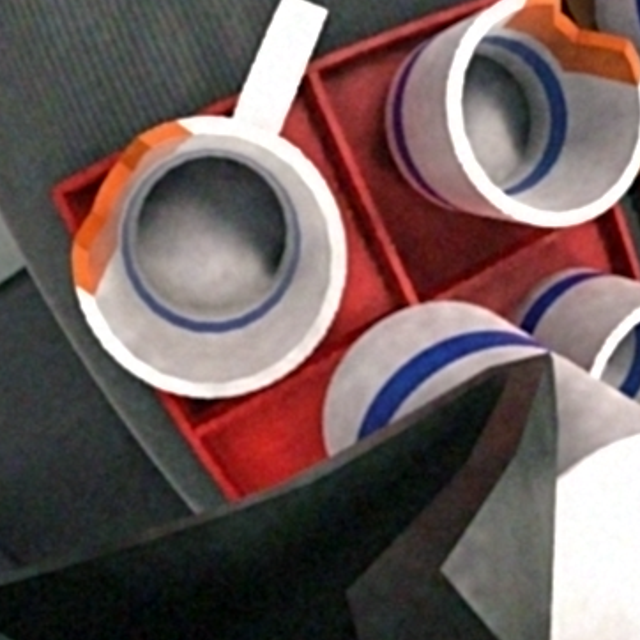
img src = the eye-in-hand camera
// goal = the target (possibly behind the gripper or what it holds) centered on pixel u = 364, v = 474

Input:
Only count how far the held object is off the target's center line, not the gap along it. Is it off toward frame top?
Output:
Yes

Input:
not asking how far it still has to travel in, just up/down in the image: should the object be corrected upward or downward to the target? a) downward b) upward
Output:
a

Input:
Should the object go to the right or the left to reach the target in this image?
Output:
The left

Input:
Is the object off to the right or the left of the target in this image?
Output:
The right
